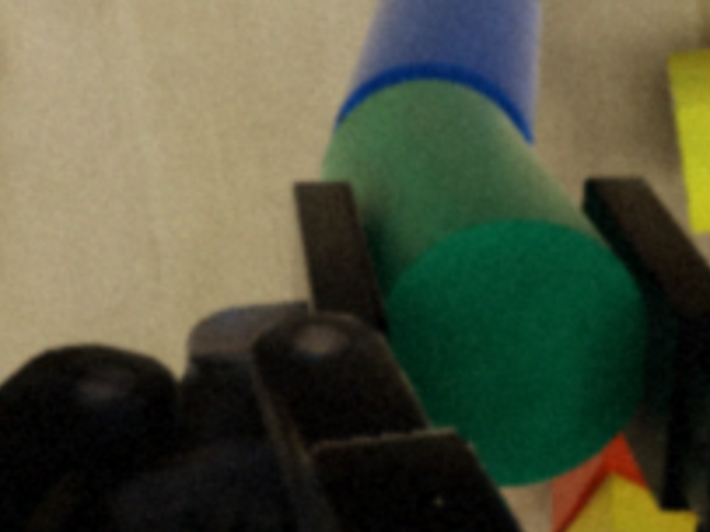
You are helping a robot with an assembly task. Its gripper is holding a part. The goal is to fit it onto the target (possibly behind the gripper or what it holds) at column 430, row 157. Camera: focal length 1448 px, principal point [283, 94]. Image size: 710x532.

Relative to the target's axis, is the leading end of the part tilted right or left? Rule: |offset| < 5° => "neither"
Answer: left
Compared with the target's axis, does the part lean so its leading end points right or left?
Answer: left
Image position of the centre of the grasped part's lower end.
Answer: [423, 179]
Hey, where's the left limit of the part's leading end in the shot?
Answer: [320, 165]
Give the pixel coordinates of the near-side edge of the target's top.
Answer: [448, 64]
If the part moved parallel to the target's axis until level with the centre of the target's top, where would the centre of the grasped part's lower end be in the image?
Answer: [427, 159]
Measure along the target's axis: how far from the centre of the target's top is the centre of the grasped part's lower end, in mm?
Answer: 6.5 mm
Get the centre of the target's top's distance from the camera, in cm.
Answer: 21.1 cm
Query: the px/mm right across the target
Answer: 7.0
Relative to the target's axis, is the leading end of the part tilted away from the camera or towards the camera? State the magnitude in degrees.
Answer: 12° away
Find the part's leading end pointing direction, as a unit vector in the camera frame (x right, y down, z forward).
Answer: [-0.06, -0.25, 0.97]
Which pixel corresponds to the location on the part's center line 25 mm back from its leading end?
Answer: [453, 241]
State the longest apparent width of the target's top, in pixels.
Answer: 204
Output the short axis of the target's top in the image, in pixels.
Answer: 179
